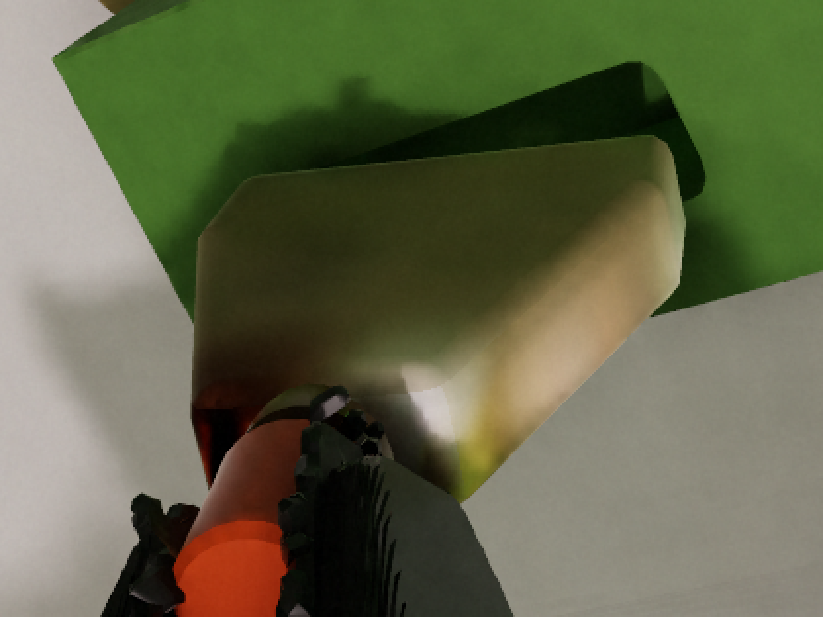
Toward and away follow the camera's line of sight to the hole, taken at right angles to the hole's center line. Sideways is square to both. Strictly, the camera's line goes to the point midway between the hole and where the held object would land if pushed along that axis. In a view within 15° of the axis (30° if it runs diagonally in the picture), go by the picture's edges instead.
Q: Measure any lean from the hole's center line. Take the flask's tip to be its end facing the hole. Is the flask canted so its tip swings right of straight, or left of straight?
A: Left
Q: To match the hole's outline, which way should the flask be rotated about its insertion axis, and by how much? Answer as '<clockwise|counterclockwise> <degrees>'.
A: counterclockwise 15
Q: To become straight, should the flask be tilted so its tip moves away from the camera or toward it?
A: It should be tilted so its tip moves toward the camera.
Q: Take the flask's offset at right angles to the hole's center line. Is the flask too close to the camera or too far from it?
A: Too close
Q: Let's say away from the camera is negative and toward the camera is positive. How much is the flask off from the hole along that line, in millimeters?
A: +1 mm
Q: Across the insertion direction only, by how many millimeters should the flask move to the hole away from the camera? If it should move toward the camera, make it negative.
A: +1 mm
